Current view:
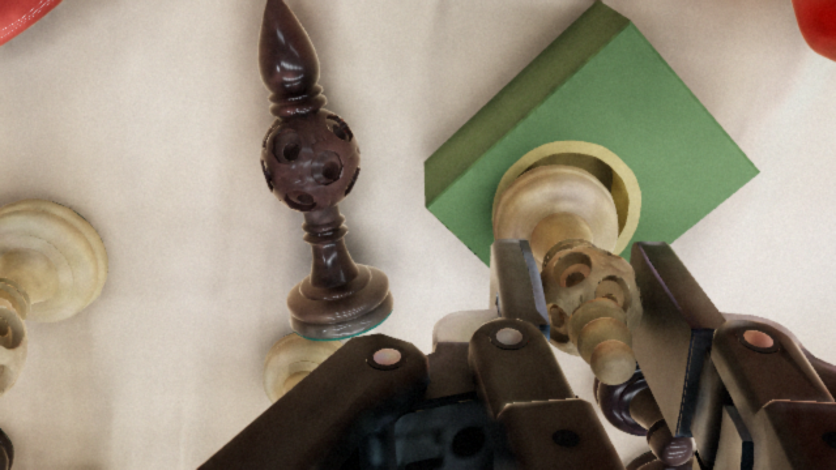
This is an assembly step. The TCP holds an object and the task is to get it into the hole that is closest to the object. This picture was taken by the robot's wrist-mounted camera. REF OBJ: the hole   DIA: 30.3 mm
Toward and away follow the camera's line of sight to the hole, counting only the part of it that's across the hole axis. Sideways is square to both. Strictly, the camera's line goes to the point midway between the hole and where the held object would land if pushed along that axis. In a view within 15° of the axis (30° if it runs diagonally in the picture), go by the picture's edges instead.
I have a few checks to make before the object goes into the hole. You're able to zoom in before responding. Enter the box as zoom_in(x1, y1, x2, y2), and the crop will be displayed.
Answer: zoom_in(440, 80, 790, 430)
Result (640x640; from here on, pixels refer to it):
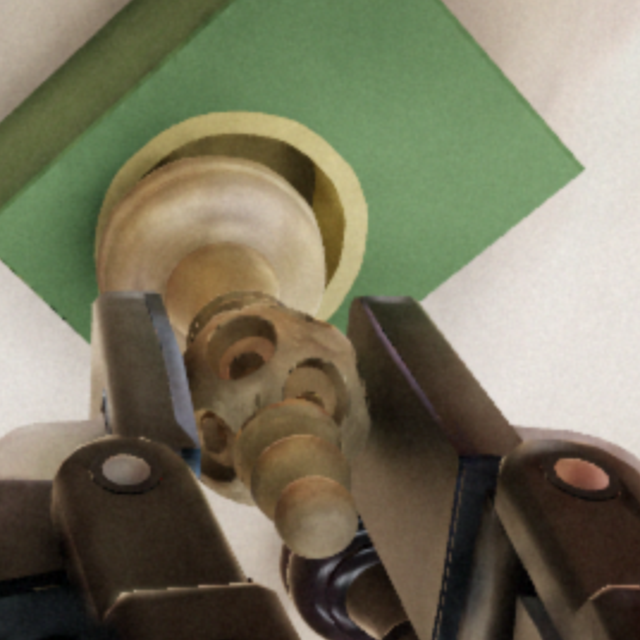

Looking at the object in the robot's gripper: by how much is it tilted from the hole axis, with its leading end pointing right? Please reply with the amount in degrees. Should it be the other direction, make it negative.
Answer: 0

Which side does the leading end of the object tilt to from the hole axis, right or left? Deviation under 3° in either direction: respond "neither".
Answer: neither

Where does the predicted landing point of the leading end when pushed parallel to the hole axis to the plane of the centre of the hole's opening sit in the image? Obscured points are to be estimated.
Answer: (203, 248)

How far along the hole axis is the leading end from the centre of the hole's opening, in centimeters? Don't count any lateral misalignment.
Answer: 0.30 cm

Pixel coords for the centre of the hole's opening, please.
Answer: (230, 240)

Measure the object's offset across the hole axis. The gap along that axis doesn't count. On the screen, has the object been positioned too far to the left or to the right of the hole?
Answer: It has been positioned too far to the left.

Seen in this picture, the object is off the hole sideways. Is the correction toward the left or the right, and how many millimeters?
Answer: Toward the right, 3.8 mm

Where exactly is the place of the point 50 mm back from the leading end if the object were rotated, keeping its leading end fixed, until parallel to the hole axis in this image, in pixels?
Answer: (284, 447)

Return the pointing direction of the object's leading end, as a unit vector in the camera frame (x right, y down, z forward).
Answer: [0.00, -0.40, 0.91]

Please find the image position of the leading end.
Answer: (206, 257)

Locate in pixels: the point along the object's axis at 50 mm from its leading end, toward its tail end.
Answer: (283, 449)
